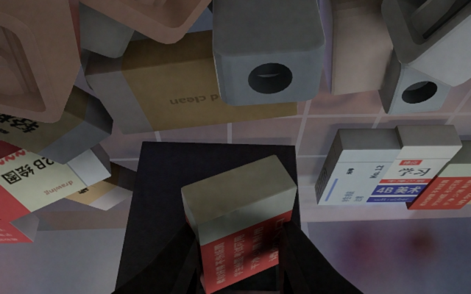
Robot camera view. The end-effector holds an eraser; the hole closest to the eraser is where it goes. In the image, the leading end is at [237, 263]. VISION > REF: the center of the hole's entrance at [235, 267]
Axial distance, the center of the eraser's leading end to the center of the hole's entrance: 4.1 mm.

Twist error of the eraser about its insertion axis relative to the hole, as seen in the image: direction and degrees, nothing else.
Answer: counterclockwise 26°
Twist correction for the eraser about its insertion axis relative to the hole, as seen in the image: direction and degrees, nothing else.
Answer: clockwise 26°
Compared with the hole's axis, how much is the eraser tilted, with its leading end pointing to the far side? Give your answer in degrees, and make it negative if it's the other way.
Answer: -7
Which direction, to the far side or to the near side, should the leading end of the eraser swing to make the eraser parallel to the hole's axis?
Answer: Far side
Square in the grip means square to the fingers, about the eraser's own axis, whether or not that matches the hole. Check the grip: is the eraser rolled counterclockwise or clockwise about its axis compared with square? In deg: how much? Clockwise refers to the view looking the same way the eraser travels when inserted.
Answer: Counterclockwise, 26°
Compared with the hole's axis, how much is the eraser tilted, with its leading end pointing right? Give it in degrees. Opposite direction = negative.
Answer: 1
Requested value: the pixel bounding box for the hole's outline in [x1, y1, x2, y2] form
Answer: [188, 244, 280, 291]
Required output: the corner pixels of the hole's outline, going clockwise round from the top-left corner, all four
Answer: [192, 244], [278, 246], [280, 291], [188, 288]
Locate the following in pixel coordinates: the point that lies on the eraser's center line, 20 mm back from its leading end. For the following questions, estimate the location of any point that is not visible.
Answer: [238, 233]
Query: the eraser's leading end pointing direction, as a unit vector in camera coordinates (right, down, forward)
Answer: [0.00, 0.65, 0.76]
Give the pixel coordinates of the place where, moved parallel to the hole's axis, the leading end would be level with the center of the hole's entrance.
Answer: [237, 266]
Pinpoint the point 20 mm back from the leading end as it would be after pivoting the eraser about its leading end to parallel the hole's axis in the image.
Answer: [238, 241]
